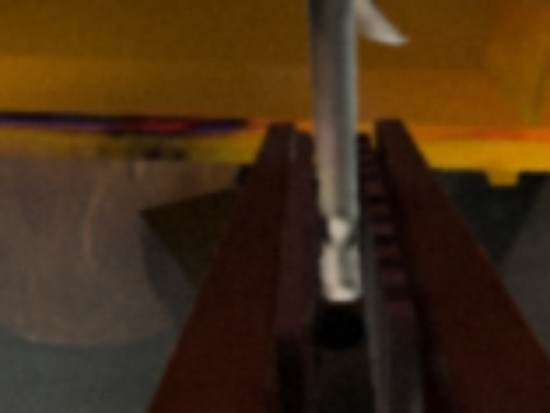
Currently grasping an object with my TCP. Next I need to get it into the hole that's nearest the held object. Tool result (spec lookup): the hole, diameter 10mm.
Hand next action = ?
Swing the object's back end 4 deg right and 11 deg towards the camera, pivoting on its leading end. Then guide it straight in.
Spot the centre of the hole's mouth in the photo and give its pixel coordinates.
[336, 328]
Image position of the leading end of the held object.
[341, 293]
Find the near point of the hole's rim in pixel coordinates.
[334, 350]
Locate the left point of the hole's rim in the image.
[304, 326]
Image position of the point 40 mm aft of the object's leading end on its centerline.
[331, 24]
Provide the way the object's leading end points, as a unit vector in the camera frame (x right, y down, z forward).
[0.04, 0.96, 0.27]
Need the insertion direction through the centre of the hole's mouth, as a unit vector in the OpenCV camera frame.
[-0.04, 0.89, 0.45]
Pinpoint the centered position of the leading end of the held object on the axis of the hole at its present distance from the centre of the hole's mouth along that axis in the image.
[337, 292]
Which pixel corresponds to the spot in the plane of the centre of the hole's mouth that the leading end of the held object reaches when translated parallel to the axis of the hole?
[340, 329]
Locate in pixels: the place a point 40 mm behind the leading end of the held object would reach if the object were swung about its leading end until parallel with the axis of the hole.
[355, 28]
